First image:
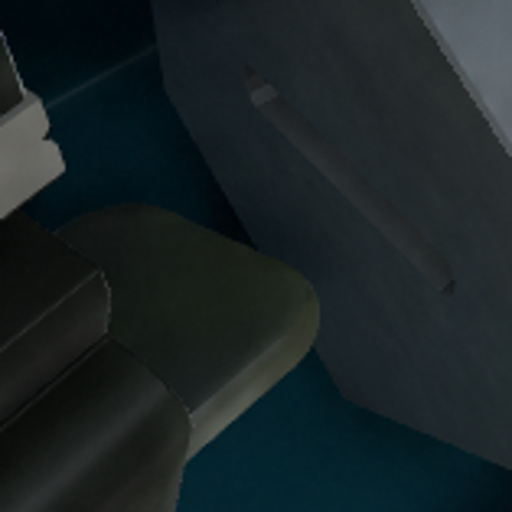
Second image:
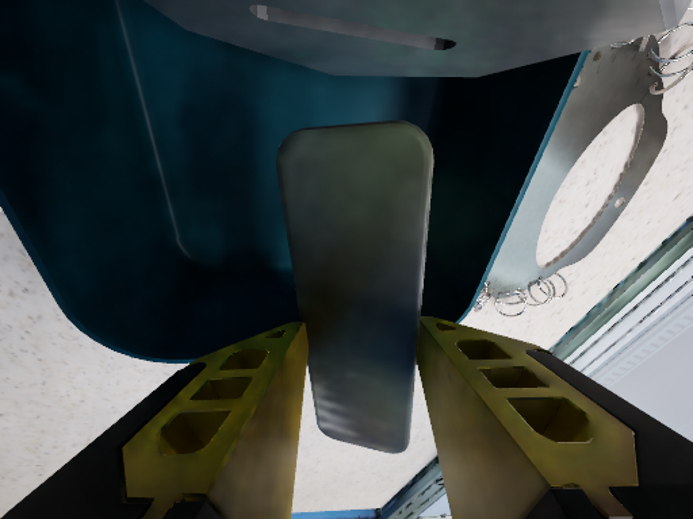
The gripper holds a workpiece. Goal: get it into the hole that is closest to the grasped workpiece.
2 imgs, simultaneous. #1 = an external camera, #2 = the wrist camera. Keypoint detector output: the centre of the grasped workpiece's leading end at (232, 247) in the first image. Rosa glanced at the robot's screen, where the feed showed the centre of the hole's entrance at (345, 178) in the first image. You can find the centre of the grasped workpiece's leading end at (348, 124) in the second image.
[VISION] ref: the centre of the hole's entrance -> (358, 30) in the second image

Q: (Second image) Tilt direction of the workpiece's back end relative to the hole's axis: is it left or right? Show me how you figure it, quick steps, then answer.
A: Leading end at (348, 124)
50 mm back along its center line: (355, 289)
If it were straight, that would be at (332, 282)
The difference has a component of 22.4 px right
At about 2.86 px/mm, that's 22.4 / 2.86 = 7.8 mm
Its back end leans asin(7.8 / 50) = 9° that way, so its leading end points left
Answer: right
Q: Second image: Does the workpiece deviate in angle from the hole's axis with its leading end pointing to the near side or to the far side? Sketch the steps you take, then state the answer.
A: Leading end at (348, 124)
50 mm back along its center line: (355, 289)
If it were straight, that would be at (332, 282)
The difference has a component of 6.4 px to the near side
At about 1.64 px/mm, that's 6.4 / 1.64 = 3.9 mm
Its back end leans asin(3.9 / 50) = 4° that way, so its leading end points to the far side
Answer: far side
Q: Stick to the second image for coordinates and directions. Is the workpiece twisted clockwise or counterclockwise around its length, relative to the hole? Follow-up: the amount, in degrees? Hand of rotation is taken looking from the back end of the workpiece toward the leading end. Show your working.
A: Across its leading end, its midline runs from (288, 128) to (416, 118)
Matched to the hole, that would run from (281, 127) to (411, 121)
So it's rolled about 22° counterclockwise
Answer: 22 deg counterclockwise
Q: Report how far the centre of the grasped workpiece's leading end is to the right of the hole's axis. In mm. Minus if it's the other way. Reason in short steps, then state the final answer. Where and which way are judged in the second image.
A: Leading end at (348, 124), hole at (358, 30)
Gap along the axis ≈ 18.7 mm
Pushed straight in, it lands at (357, 29)
Its miss has a component of 1.0 px left
Scale that way ≈ 4.46 px/mm
Offset = 1.0 / 4.46 = 0.2 mm
Answer: -0.2
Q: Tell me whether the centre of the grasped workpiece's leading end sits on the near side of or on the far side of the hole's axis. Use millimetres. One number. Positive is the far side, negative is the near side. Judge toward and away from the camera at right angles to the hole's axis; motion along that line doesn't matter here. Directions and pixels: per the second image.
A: -0.3
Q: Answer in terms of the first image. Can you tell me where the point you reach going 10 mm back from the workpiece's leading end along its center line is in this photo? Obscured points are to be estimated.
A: (174, 291)
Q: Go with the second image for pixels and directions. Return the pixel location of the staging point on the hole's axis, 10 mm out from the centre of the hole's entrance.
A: (352, 84)
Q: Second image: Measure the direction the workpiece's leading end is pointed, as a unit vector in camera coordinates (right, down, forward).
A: [-0.05, -0.91, -0.41]
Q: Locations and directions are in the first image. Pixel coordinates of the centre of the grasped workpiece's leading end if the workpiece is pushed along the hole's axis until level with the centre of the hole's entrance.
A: (344, 175)
